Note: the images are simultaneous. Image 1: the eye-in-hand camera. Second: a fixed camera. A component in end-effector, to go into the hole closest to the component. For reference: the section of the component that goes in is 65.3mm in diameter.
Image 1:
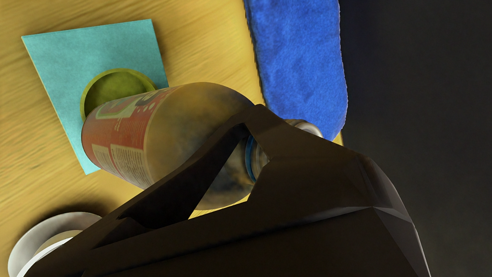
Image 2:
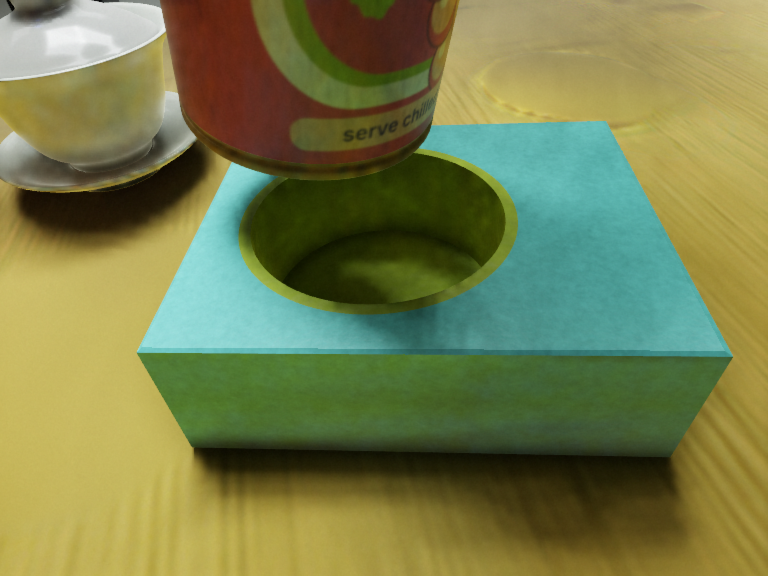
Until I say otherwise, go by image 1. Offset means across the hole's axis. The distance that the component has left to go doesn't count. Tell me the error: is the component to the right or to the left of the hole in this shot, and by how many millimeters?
To the left, 12.1 millimeters

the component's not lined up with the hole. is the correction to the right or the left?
to the right

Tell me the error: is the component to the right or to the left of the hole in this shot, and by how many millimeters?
To the left, 12.1 millimeters

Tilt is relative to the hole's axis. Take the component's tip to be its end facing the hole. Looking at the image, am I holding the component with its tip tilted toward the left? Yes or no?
Yes

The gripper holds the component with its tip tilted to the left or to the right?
The tip is tilted to the left.

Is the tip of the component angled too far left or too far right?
Too far left

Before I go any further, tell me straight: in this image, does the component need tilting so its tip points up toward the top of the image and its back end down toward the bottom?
Yes

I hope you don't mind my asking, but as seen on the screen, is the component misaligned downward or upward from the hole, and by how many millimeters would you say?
Downward, 19.5 mm

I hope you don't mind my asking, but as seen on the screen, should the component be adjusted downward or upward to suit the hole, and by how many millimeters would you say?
Upward, 19.5 mm
